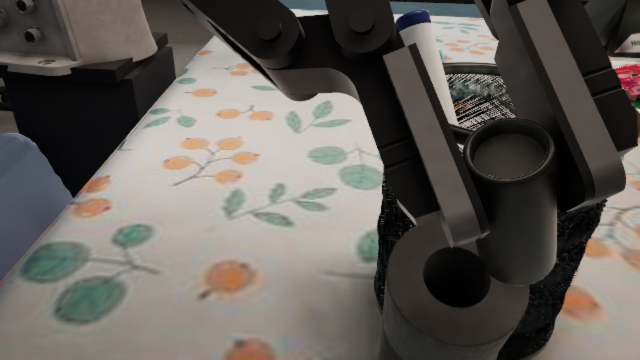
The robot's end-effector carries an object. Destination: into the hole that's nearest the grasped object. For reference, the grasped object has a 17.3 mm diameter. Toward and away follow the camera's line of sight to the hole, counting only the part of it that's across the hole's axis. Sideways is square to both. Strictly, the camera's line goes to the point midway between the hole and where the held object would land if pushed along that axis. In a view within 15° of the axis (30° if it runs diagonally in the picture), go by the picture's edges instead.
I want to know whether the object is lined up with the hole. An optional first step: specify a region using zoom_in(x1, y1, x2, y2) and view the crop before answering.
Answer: zoom_in(310, 30, 640, 360)
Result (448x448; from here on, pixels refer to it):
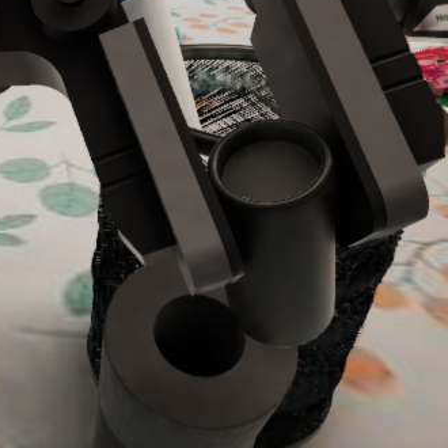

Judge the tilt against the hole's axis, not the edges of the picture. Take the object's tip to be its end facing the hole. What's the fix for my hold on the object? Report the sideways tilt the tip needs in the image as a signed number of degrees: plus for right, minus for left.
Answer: -14.3°
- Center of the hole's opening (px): (198, 334)
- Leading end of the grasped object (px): (279, 302)
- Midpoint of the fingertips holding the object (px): (275, 209)
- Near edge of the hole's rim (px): (181, 371)
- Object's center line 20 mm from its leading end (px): (274, 240)
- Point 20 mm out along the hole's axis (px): (215, 284)
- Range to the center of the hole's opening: 14.0 cm
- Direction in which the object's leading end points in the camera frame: [0.34, 0.59, 0.73]

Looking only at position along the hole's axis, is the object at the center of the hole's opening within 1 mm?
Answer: No
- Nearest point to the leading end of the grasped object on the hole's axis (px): (213, 291)
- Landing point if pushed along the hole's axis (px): (257, 344)
